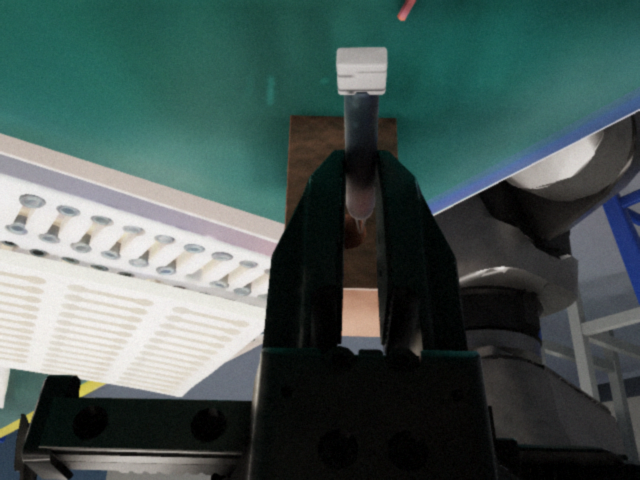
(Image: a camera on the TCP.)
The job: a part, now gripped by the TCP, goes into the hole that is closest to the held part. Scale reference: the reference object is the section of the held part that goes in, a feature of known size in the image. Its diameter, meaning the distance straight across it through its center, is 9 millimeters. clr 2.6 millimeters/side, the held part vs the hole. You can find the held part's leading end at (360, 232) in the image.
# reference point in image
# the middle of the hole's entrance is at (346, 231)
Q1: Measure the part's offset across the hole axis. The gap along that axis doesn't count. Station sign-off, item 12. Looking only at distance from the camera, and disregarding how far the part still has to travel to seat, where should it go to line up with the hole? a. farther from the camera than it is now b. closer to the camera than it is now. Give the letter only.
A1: a

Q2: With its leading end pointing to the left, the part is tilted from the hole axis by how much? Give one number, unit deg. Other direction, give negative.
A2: -3.2

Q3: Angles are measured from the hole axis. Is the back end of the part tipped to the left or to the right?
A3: left

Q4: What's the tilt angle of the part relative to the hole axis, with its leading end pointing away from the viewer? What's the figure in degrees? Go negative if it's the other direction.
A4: 8.9

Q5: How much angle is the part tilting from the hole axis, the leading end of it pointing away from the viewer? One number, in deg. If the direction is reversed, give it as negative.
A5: 8.9
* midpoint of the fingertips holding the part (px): (360, 156)
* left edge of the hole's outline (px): (327, 228)
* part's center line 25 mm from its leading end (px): (360, 206)
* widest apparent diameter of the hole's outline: 39 px
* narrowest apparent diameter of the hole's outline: 34 px
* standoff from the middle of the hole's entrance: 5.8 mm
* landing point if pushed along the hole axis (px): (359, 239)
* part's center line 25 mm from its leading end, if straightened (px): (366, 195)
